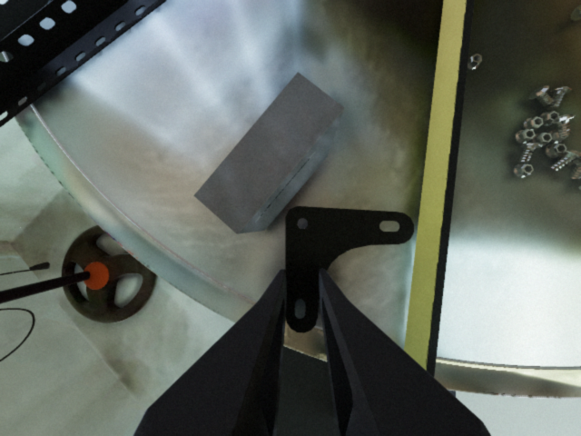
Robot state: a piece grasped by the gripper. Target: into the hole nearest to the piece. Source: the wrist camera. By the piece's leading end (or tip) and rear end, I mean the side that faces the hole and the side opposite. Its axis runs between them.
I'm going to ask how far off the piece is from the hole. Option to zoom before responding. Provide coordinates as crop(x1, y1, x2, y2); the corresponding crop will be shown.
crop(210, 140, 400, 330)
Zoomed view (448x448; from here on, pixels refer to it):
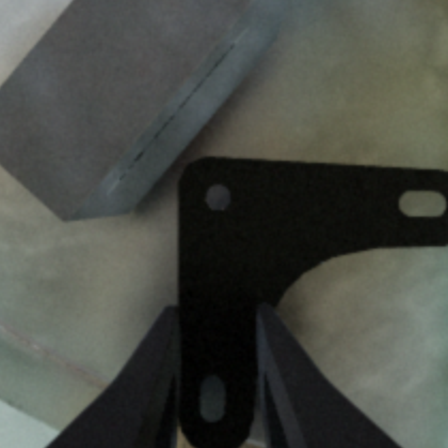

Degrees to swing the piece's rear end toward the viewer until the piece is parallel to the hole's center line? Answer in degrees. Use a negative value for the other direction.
1

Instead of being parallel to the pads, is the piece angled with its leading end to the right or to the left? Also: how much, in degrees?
left, 42°

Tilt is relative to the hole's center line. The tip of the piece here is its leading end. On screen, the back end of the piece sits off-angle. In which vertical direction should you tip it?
Up

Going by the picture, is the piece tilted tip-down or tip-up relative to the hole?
tip-up

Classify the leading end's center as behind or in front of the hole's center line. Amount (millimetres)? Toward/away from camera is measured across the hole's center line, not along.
Unclear from this view: probably between 4.0 mm in front and 7.0 mm behind. A closer look or another angle would help.

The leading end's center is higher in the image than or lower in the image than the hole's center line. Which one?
lower

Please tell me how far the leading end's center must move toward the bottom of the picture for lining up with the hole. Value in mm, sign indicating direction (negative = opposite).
-8.5

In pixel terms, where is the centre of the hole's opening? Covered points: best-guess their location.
(176, 111)

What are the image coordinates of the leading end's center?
(187, 164)

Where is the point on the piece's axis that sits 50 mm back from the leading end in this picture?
(324, 311)

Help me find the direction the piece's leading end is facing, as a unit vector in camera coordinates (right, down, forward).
[-0.68, -0.73, 0.05]

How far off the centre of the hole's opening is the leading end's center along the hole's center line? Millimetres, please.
10.9 mm

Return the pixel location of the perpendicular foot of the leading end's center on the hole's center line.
(209, 138)

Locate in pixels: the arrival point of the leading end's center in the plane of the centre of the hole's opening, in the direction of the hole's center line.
(155, 137)

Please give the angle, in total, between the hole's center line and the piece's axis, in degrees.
7°
